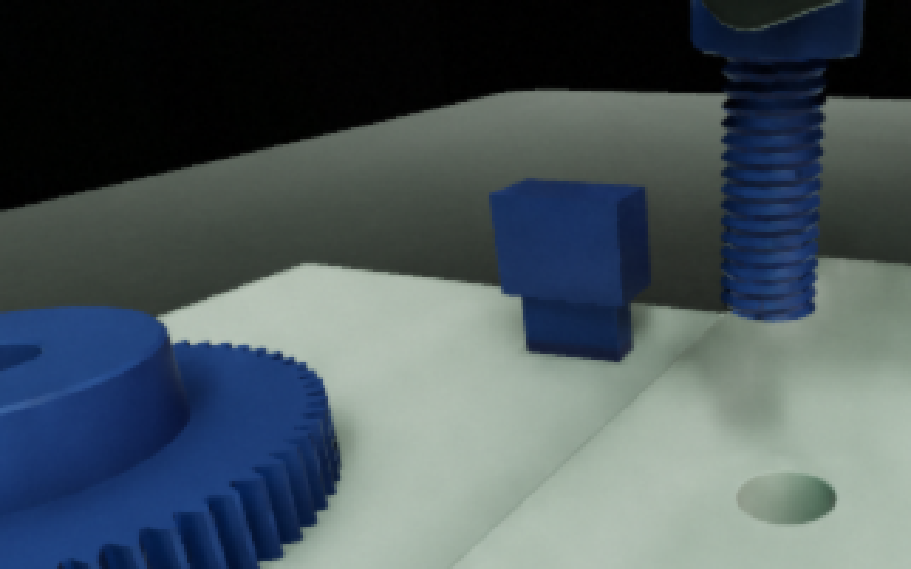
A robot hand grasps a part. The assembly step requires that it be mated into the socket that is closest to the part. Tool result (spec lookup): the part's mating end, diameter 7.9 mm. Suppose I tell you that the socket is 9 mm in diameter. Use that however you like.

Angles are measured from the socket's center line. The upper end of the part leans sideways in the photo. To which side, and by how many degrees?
Right, 2°

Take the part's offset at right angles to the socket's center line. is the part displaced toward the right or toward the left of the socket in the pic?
toward the left
